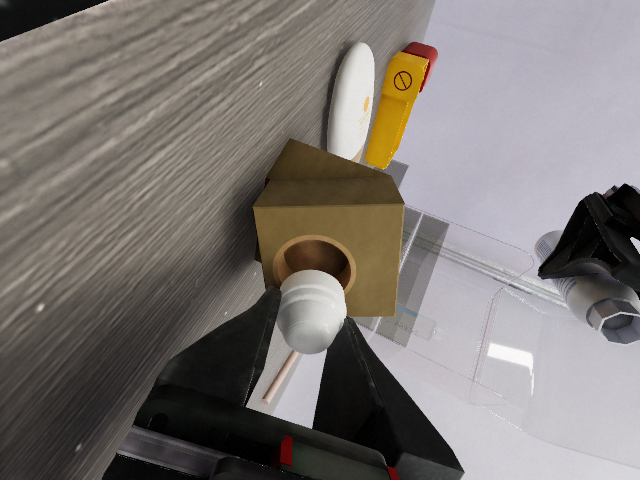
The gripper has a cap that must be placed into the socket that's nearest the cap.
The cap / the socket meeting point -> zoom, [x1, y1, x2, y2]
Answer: [220, 210, 400, 390]
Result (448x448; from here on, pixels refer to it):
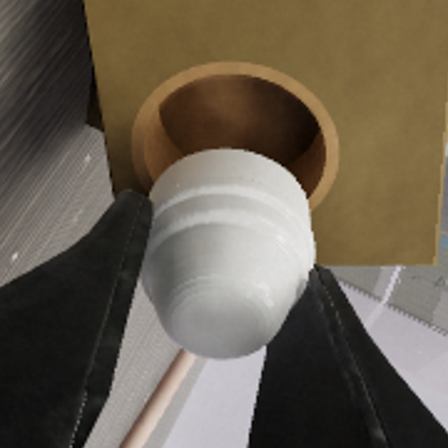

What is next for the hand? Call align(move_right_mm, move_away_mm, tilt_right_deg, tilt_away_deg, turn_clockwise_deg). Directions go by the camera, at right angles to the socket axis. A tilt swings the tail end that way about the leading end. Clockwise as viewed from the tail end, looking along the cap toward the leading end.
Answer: align(-0.3, -14.1, -1, -1, 0)

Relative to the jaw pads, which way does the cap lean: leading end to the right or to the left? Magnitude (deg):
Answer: left, 1 degree
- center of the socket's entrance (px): (234, 154)
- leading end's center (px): (228, 214)
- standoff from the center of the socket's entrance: 1.7 mm
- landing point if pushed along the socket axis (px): (228, 209)
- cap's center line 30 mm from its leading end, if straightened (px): (214, 323)
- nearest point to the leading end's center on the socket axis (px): (233, 159)
